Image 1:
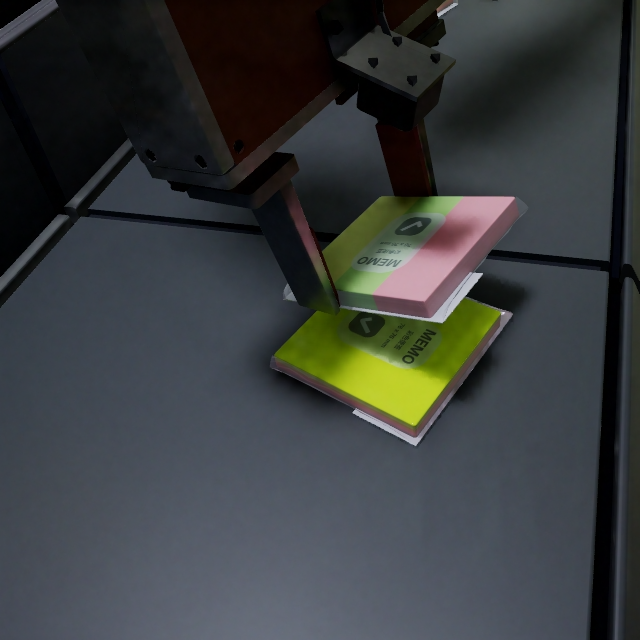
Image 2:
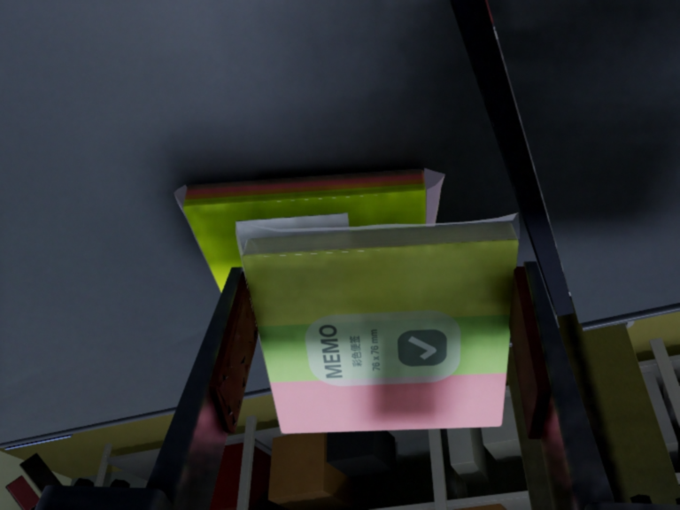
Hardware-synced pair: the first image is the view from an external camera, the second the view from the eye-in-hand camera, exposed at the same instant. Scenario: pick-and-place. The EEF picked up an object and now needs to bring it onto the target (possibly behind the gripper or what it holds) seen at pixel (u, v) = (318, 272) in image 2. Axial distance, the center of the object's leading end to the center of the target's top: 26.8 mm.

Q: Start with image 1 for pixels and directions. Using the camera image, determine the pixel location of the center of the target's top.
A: [388, 332]
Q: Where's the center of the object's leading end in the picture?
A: [405, 259]
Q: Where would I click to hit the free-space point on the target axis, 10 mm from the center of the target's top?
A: [387, 317]
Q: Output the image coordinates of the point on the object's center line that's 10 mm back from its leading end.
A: [398, 241]
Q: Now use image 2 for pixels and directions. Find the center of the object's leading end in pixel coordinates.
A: [381, 328]
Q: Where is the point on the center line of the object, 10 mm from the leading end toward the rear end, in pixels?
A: [382, 350]
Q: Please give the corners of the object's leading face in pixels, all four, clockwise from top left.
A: [236, 219], [514, 201], [497, 415], [281, 423]
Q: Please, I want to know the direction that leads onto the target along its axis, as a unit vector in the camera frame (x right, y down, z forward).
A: [0.01, -0.79, 0.61]
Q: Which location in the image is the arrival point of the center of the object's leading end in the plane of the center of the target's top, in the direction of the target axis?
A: [378, 263]
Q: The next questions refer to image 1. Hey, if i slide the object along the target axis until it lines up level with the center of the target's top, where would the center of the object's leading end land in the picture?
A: [407, 302]
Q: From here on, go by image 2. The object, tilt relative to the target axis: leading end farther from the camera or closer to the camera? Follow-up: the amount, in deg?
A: 17.6° farther
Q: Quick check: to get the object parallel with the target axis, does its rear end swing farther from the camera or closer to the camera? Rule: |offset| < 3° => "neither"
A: farther
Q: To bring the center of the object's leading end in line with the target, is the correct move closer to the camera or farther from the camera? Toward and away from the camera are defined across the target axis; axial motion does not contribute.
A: farther
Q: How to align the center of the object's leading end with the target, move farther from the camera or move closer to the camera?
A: farther
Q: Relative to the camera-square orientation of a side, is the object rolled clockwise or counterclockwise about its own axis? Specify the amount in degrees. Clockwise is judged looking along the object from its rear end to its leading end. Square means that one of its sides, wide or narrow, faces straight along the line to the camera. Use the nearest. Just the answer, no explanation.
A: 1.6° counterclockwise
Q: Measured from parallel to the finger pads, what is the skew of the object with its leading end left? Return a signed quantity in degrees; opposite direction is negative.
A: 3.3
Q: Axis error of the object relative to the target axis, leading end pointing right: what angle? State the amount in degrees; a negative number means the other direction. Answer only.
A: 1.4
